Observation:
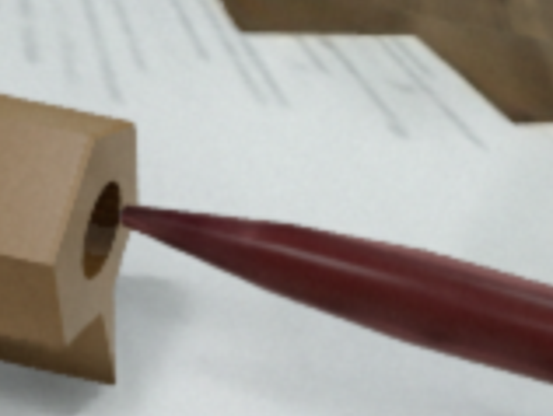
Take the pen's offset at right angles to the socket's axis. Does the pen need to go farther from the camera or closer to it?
Farther from the camera, by 4.6 mm.
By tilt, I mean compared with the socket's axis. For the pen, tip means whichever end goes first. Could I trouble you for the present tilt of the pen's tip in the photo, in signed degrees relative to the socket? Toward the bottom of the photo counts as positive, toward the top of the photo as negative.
-3.5°
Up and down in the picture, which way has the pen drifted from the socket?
Up
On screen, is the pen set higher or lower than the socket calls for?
higher
